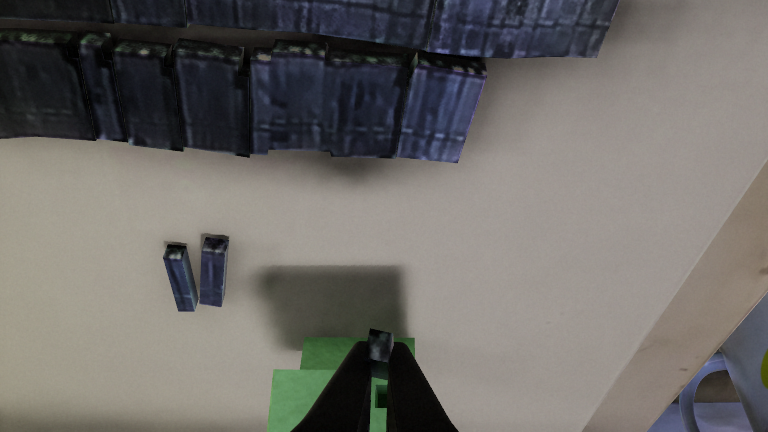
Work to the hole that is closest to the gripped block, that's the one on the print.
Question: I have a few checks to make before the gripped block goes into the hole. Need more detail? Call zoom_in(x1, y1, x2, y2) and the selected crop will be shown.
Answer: zoom_in(300, 270, 440, 410)
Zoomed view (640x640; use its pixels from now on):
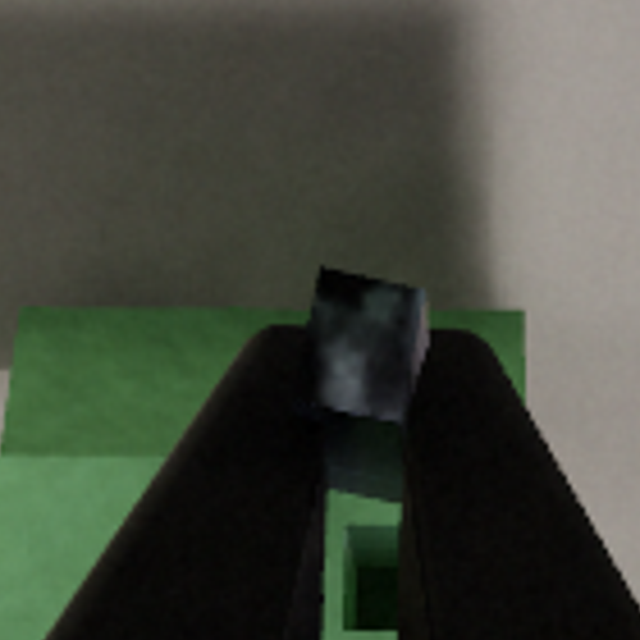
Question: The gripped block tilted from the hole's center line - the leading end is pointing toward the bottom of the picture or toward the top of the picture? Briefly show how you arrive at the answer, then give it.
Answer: Leading end at (368, 439)
20 mm back along its center line: (331, 354)
If it were straight, that would be at (343, 310)
The difference has a component of 43.3 px toward the bottom of the picture
At about 26.18 px/mm, that's 43.3 / 26.18 = 1.7 mm
Its back end leans asin(1.7 / 20) = 5° that way, so its leading end points toward the top of the picture
Final answer: up
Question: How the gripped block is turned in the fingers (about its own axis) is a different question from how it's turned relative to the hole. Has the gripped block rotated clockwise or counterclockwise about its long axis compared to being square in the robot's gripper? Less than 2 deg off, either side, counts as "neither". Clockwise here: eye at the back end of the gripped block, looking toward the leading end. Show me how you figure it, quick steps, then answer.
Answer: Across its leading end, its midline runs from (315, 429) to (421, 450)
Square in the fingers, that would run from (314, 438) to (422, 440)
So it's rolled about 10° clockwise
Final answer: clockwise
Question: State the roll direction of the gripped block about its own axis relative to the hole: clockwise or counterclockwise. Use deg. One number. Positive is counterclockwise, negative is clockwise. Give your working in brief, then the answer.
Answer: Across its leading end, its midline runs from (315, 429) to (421, 450)
Matched to the hole, that would run from (314, 439) to (422, 439)
So it's rolled about 11° clockwise
Final answer: -11
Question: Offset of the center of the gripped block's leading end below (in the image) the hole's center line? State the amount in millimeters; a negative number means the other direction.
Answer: -0.4
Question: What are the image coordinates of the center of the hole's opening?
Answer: (397, 577)
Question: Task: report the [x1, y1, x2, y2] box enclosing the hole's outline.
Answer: [342, 523, 452, 631]
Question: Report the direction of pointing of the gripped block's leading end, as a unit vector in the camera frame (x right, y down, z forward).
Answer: [0.06, 0.39, 0.92]
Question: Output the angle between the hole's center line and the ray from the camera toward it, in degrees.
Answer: 11
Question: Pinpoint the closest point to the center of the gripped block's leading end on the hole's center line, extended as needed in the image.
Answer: (373, 448)
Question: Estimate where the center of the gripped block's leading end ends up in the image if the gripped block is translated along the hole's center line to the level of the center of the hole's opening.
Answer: (393, 570)
